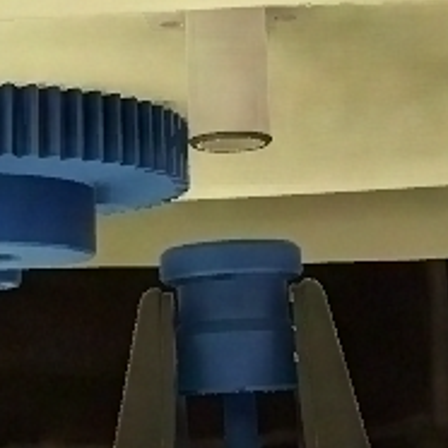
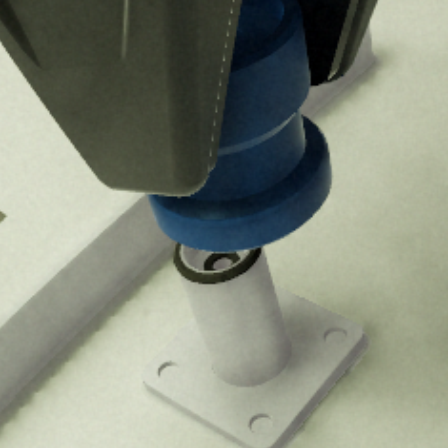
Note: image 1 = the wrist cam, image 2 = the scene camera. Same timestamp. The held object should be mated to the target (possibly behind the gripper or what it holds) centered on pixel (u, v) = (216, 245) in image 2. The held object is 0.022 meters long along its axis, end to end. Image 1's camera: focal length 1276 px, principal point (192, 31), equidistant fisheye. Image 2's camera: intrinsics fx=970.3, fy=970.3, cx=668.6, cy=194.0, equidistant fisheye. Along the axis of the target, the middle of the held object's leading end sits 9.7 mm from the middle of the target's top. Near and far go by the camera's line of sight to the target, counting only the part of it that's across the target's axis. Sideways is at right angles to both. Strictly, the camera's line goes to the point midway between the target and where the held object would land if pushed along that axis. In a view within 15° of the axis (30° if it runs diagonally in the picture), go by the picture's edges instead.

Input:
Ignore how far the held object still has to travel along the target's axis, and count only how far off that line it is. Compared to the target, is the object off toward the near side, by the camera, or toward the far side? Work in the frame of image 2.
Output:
Toward the near side, 6 mm.

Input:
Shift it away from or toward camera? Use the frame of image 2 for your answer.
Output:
Away

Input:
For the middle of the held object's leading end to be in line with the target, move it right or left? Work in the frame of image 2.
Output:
Left

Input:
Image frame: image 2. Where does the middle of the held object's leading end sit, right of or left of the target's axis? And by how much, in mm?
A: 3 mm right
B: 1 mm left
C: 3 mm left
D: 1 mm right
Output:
A
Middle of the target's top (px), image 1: (230, 145)
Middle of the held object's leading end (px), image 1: (229, 248)
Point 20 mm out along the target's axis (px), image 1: (238, 342)
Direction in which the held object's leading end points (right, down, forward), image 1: [-0.05, -0.95, 0.30]
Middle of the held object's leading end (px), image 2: (242, 191)
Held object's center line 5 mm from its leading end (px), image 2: (230, 140)
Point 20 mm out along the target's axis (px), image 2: (165, 54)
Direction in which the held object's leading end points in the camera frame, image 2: [-0.09, 0.77, 0.64]
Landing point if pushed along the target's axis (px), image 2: (265, 278)
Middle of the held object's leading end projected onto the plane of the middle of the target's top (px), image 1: (226, 157)

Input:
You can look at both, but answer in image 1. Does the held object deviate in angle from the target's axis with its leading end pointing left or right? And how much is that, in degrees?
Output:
1° left

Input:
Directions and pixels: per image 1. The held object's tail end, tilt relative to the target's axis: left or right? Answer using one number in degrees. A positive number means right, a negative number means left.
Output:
1
